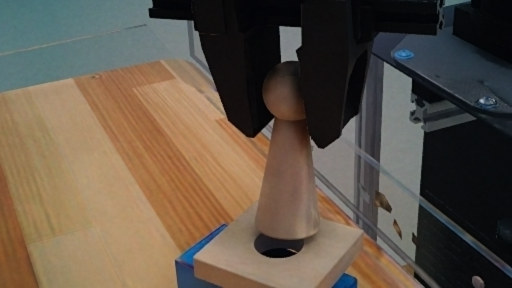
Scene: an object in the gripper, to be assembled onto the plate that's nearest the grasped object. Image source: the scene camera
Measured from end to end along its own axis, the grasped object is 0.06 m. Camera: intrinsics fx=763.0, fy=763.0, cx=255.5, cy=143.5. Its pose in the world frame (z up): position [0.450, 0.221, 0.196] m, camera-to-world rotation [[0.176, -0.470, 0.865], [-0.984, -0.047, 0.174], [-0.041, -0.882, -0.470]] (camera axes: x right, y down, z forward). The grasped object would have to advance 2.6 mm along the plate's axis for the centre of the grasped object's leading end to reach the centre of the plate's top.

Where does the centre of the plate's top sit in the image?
(279, 243)

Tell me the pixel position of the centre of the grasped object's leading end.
(287, 224)

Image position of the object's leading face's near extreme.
(288, 240)

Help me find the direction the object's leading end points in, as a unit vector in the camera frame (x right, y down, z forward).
[-0.01, 0.93, 0.36]

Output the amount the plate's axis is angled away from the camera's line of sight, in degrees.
54.5

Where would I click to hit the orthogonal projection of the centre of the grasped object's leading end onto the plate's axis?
(279, 237)

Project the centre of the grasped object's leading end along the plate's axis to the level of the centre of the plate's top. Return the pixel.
(287, 230)

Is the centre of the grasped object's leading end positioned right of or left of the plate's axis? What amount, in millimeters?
3.1 mm right

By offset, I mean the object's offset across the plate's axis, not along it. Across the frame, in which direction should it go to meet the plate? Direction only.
left

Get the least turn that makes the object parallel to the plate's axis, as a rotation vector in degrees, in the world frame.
[-2, -7, 0]

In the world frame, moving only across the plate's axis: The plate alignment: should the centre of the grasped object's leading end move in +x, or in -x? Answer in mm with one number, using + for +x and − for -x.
-7.9

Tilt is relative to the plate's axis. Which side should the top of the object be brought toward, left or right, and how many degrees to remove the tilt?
Left, 3.0°

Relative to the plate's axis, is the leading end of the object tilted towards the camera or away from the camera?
Towards

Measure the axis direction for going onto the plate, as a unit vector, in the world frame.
[0.00, 0.00, -1.00]

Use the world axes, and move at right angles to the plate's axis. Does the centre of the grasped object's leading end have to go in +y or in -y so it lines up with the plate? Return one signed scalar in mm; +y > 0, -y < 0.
+1.8

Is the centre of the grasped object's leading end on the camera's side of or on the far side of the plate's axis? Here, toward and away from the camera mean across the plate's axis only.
Far side

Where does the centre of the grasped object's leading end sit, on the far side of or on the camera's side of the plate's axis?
Far side
